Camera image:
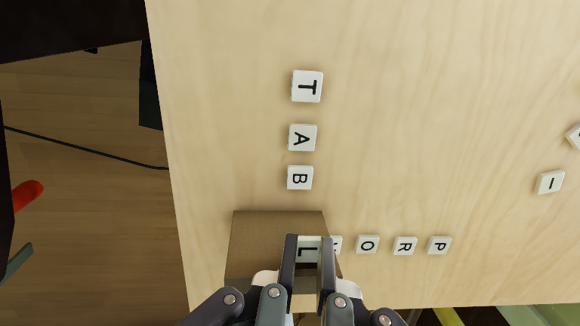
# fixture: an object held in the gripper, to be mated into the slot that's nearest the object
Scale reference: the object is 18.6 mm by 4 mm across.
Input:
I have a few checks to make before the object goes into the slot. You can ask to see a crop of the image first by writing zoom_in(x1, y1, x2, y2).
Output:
zoom_in(260, 200, 360, 300)
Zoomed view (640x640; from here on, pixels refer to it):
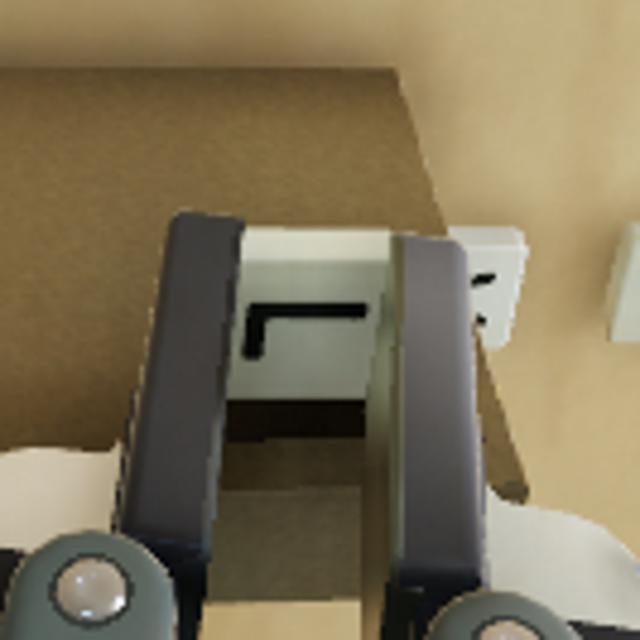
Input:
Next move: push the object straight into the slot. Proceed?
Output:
Yes. It's lined up and straight, so guide it straight in.
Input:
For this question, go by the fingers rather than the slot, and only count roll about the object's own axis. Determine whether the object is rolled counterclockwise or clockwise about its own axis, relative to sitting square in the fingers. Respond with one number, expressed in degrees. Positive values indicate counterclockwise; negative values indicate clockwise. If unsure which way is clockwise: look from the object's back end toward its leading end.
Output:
+9
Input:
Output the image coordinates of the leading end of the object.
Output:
(291, 385)
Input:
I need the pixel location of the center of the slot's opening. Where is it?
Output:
(270, 402)
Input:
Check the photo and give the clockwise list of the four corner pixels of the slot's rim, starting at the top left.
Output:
(146, 367), (381, 364), (399, 437), (152, 442)
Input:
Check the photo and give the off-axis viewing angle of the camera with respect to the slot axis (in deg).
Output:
43
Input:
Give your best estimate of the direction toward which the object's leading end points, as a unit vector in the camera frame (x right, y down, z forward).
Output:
[-0.07, 0.87, 0.48]
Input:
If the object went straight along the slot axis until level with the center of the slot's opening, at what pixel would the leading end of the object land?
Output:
(288, 404)
